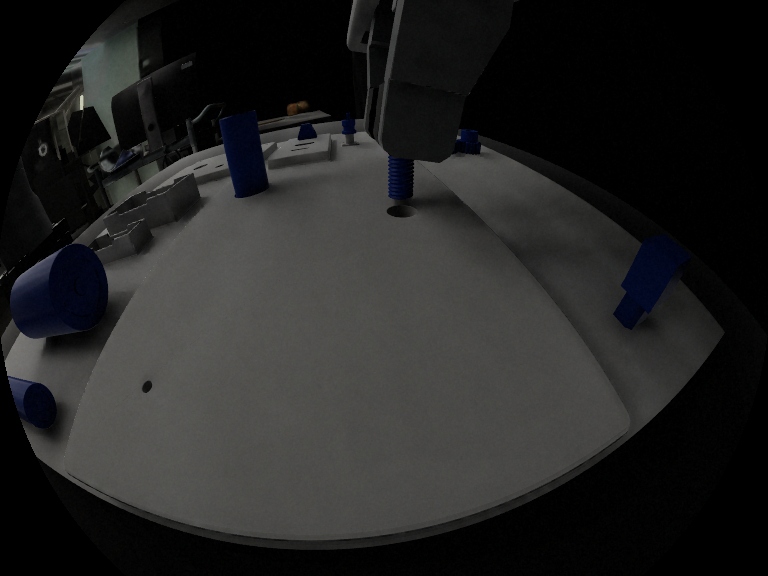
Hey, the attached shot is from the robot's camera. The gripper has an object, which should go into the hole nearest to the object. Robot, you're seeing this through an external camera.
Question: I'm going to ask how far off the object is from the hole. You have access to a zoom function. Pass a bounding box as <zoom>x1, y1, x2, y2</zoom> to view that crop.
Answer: <zoom>360, 140, 460, 240</zoom>
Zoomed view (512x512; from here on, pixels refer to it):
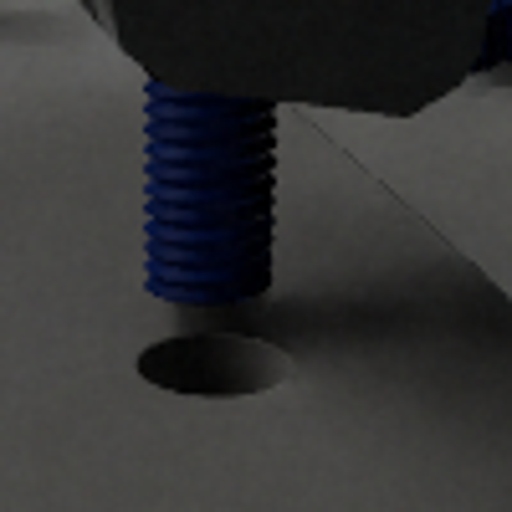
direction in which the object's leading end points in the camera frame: [0.01, 0.77, 0.64]
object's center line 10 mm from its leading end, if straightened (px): (208, 134)

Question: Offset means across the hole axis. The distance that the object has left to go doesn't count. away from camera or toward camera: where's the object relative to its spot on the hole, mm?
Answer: away from camera, 7 mm
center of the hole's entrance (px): (215, 362)
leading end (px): (208, 284)
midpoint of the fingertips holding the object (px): (190, 53)

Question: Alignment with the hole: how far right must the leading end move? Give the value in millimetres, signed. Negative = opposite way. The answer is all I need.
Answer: 0

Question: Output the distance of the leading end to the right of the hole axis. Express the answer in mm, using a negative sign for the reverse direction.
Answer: 0
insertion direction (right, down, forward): [0.02, 0.76, 0.65]
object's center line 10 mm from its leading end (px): (210, 133)
